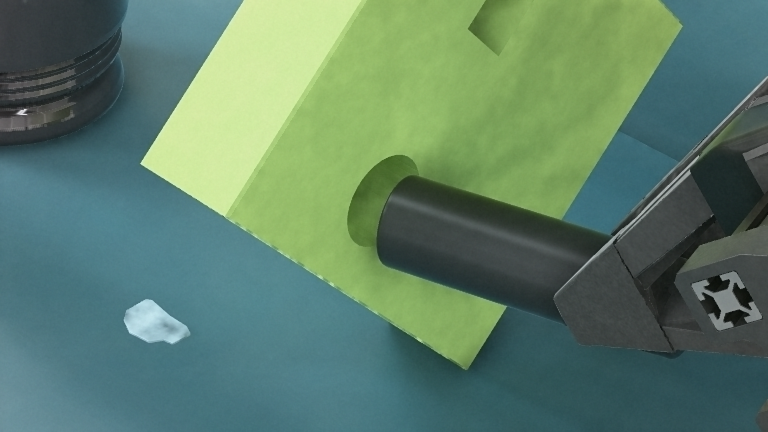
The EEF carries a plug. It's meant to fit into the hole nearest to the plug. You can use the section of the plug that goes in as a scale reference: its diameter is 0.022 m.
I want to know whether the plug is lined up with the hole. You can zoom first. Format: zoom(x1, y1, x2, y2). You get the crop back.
zoom(300, 50, 640, 390)
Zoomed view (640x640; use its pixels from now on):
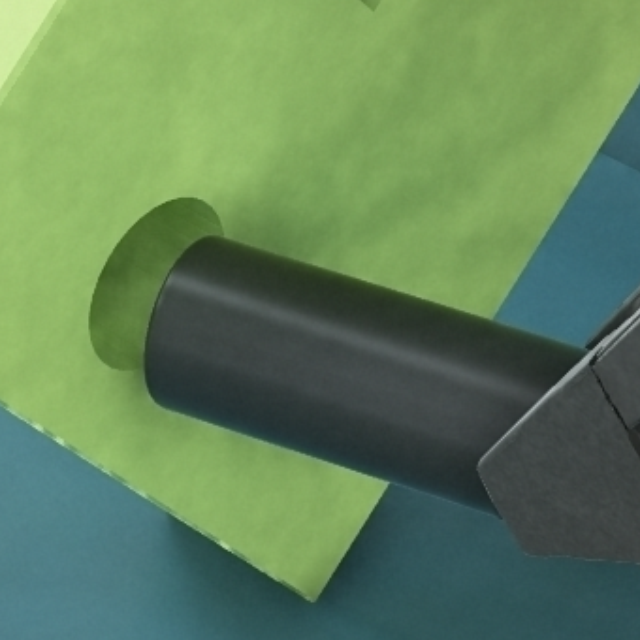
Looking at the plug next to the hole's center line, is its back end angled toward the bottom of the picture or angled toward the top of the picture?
Up
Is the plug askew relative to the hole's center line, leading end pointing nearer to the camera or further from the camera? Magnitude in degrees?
10° nearer
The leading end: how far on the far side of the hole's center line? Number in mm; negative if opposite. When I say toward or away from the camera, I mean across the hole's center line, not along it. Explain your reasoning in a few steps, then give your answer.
Leading end at [185, 320], hole at [157, 284]
Gap along the axis ≈ 5.3 mm
Pushed straight in, it lands at [154, 301]
Its miss has a component of 6.8 px further from the camera
Scale that way ≈ 4.71 px/mm
Offset = 6.8 / 4.71 = 1.4 mm
Final answer: 1.4
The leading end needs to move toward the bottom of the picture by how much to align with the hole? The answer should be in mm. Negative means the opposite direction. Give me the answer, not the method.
-2.0
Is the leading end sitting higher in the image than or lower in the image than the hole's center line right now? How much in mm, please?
2.0 mm lower
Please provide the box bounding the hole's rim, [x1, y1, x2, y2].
[89, 197, 223, 370]
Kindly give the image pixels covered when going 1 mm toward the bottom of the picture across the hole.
8.2
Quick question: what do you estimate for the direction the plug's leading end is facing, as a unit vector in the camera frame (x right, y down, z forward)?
[-0.87, -0.28, 0.41]
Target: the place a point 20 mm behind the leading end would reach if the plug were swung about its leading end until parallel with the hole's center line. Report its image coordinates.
[305, 390]
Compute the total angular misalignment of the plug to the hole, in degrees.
15
